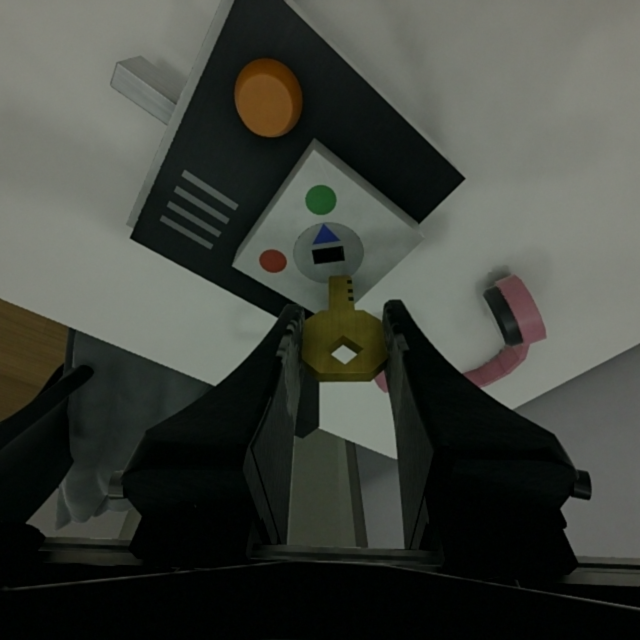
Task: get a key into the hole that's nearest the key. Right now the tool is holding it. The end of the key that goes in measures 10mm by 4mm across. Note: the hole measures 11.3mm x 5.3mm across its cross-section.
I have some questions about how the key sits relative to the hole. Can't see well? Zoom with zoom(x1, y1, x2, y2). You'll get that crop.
zoom(240, 230, 380, 370)
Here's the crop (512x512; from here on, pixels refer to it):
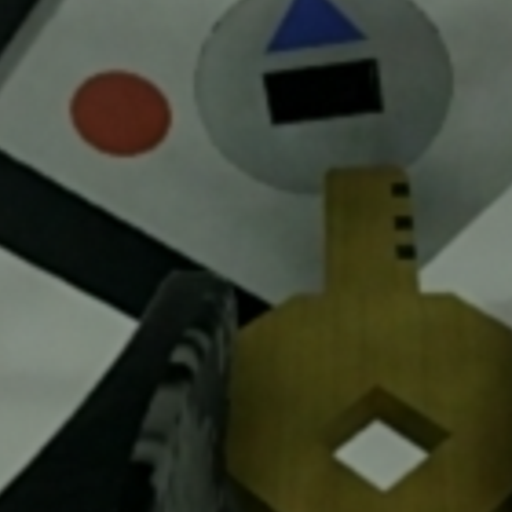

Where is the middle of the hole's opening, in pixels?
(323, 92)

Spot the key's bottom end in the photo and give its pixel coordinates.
(364, 172)

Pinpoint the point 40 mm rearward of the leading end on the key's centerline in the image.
(378, 422)

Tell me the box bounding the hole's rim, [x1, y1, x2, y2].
[267, 62, 378, 121]

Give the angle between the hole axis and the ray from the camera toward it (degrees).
31.5°

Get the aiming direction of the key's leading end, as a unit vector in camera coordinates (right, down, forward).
[0.01, -0.68, 0.74]

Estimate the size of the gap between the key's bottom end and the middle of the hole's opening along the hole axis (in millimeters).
5 mm

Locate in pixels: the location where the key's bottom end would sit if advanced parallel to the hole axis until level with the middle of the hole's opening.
(362, 146)

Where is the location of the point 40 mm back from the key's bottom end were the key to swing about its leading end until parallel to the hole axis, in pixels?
(381, 419)

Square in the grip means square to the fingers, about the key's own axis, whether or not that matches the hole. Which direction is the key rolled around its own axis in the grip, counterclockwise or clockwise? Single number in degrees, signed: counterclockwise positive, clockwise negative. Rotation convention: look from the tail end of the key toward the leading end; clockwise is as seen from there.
-1.8

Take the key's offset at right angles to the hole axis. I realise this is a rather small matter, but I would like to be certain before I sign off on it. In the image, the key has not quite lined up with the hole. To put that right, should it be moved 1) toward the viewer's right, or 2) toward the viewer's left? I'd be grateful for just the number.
2

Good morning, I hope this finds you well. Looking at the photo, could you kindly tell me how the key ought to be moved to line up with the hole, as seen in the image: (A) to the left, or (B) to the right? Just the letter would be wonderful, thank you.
A

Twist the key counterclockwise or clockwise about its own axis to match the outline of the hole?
counterclockwise

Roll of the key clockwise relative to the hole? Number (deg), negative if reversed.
+7.1

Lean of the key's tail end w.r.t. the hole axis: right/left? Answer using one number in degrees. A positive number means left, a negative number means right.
+0.4

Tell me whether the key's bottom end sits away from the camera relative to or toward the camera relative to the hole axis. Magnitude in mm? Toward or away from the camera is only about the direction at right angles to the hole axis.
away, 8 mm

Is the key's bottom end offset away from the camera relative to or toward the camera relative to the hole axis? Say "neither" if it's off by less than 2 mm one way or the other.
away

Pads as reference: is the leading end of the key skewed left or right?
left
